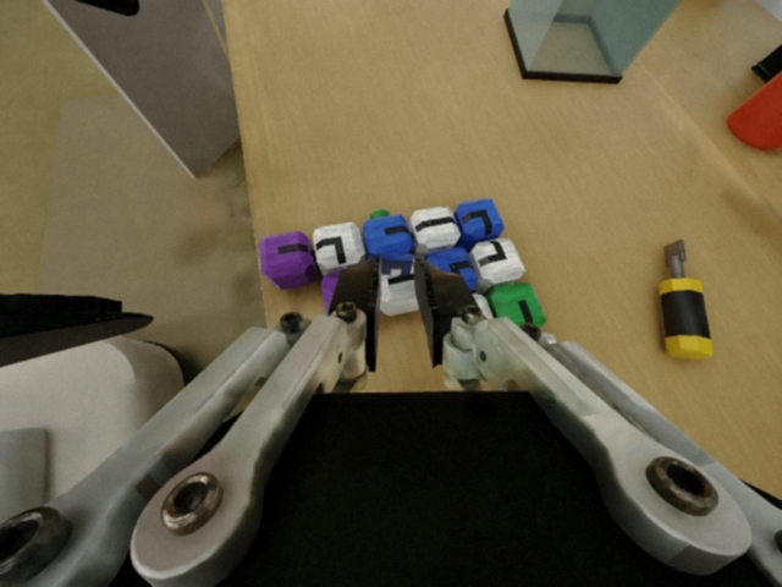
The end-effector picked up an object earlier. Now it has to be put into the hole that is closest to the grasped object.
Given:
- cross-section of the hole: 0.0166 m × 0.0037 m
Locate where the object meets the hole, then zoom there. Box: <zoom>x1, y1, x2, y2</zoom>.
<zoom>350, 200, 480, 330</zoom>
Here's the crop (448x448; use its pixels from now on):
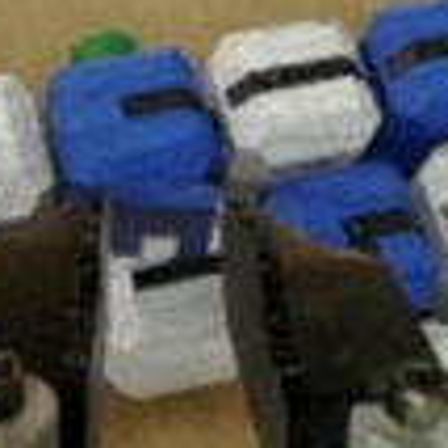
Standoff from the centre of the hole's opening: 0.0051 m

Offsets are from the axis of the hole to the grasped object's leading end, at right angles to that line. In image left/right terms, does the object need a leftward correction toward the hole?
No

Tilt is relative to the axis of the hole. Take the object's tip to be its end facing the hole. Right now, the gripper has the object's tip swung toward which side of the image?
Right
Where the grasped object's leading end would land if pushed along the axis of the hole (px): (155, 266)
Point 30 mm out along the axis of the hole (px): (207, 185)
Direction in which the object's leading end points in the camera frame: [-0.01, 0.30, 0.95]
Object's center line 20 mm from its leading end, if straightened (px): (171, 198)
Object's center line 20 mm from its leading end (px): (162, 202)
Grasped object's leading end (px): (158, 254)

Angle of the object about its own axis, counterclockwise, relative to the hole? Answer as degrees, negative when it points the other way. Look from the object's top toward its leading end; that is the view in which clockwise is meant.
-14

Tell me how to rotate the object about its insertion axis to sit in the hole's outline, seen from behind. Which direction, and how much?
Counterclockwise, 14 degrees

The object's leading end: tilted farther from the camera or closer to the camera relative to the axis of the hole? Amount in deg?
Farther, 3°

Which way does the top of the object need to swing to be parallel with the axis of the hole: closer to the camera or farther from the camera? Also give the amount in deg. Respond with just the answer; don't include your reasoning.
Farther, 3°
